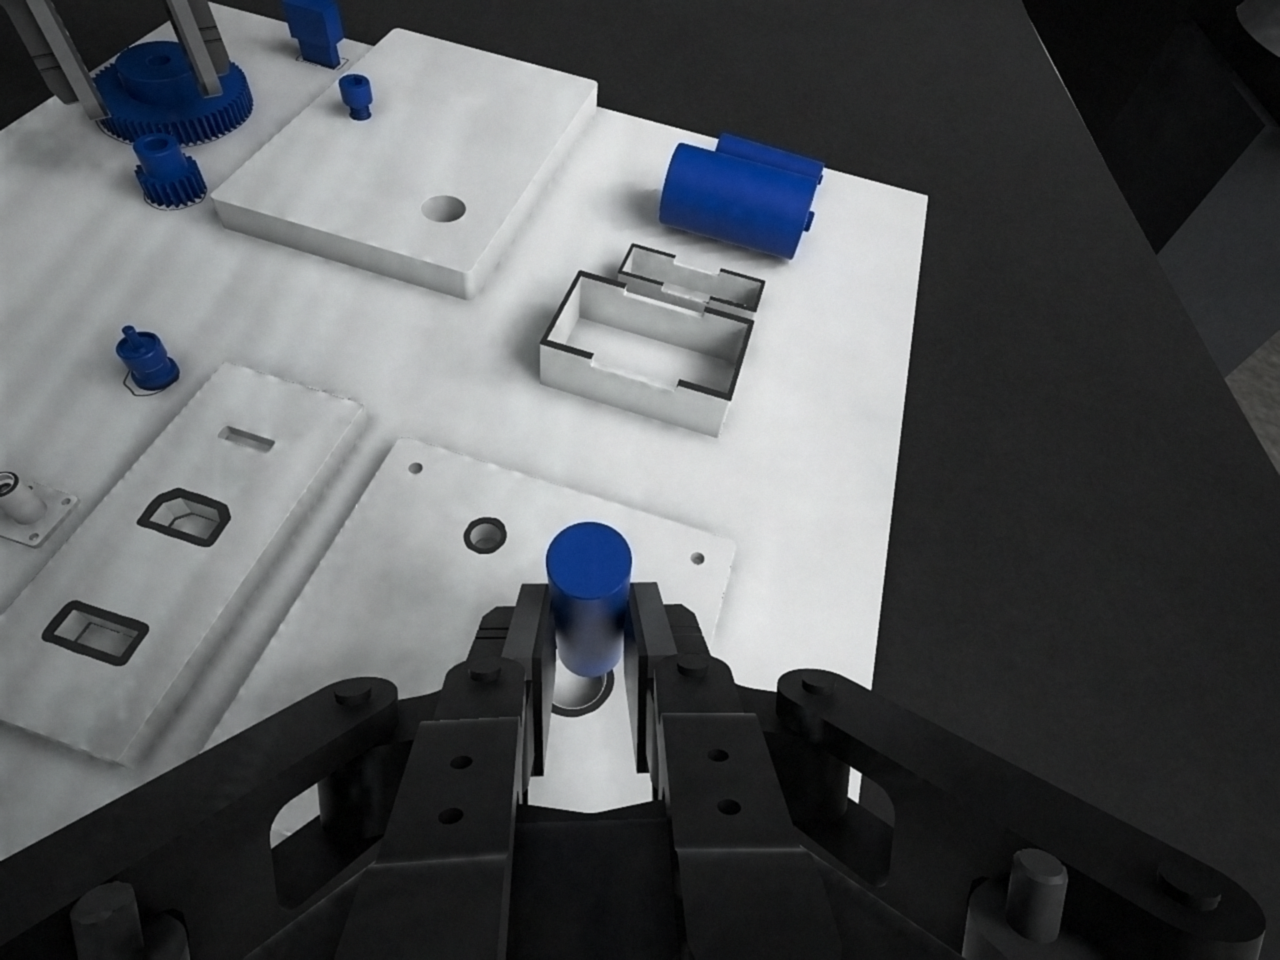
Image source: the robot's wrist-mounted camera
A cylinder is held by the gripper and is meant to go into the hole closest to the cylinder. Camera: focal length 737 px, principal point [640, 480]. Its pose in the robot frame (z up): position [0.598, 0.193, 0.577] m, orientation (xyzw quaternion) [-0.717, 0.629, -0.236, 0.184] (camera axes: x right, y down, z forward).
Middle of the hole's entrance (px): [572, 676]
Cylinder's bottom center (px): [590, 645]
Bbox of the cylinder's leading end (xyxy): [557, 614, 623, 678]
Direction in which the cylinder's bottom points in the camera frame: [-0.05, 0.52, 0.85]
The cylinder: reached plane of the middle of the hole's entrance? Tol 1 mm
No
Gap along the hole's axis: 19.9 mm
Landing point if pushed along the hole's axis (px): [586, 673]
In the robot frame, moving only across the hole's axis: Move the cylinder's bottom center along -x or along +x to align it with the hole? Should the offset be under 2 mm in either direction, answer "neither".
neither
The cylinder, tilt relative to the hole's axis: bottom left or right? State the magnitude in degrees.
Right, 3°
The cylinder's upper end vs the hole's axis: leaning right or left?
Left
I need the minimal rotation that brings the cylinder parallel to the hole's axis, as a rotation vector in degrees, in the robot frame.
[3, 3, 0]
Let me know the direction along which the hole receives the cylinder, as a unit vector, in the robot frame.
[0.00, 0.00, -1.00]
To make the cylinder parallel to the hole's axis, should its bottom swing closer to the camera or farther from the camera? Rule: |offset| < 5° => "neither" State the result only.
neither
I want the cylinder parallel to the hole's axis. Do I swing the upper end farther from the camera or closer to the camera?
Farther
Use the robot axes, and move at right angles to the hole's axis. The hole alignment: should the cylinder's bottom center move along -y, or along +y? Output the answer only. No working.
+y
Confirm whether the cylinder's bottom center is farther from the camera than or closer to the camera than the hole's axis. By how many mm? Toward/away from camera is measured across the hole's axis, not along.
Farther, 1.0 mm
